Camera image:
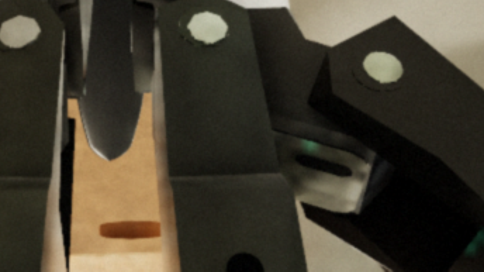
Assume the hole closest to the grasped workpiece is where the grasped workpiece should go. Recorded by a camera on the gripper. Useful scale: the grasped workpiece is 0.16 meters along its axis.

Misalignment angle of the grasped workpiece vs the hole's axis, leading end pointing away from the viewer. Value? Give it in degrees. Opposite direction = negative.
0.0
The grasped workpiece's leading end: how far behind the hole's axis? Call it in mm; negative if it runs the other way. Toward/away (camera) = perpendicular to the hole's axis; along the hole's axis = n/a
-8.0
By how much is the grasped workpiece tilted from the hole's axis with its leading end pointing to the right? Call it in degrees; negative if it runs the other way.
-1.1
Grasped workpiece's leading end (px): [110, 156]
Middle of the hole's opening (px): [133, 229]
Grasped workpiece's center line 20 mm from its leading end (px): [109, 76]
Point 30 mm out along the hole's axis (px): [131, 128]
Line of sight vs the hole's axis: 40.8°
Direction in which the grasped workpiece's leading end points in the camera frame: [0.02, 0.84, 0.55]
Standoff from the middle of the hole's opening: 30.5 mm
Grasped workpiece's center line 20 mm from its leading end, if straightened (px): [106, 76]
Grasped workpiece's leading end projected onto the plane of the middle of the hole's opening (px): [114, 259]
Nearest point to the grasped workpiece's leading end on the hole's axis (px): [130, 127]
